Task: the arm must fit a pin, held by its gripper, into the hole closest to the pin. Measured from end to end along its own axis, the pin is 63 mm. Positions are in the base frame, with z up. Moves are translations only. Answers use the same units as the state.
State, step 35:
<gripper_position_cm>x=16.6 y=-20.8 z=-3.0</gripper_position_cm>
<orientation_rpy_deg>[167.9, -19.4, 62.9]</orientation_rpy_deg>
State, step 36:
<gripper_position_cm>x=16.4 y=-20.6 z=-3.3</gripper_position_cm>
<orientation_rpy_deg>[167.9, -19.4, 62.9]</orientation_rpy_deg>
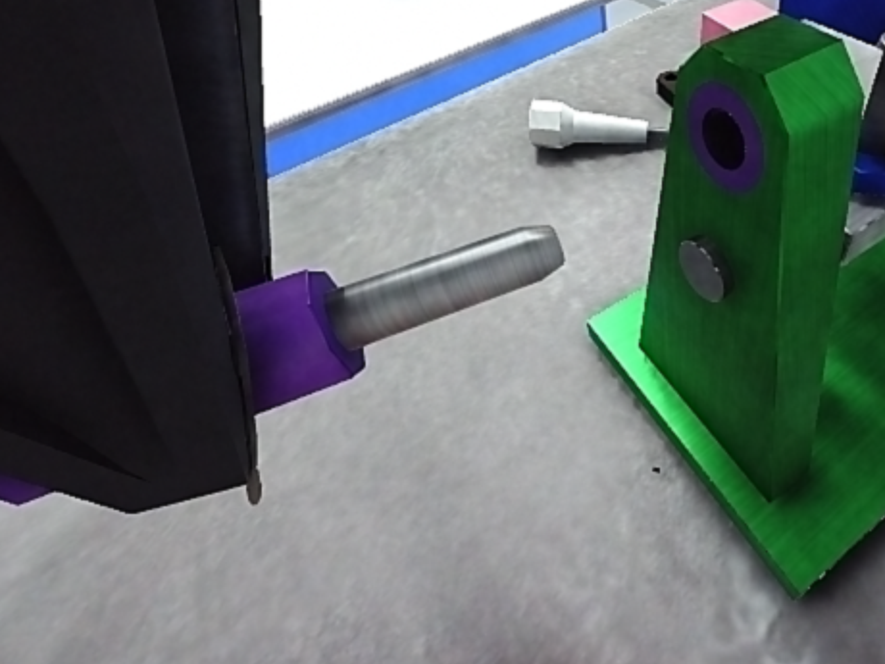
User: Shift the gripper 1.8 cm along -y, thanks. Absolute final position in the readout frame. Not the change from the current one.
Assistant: x=16.4 y=-22.4 z=-3.3
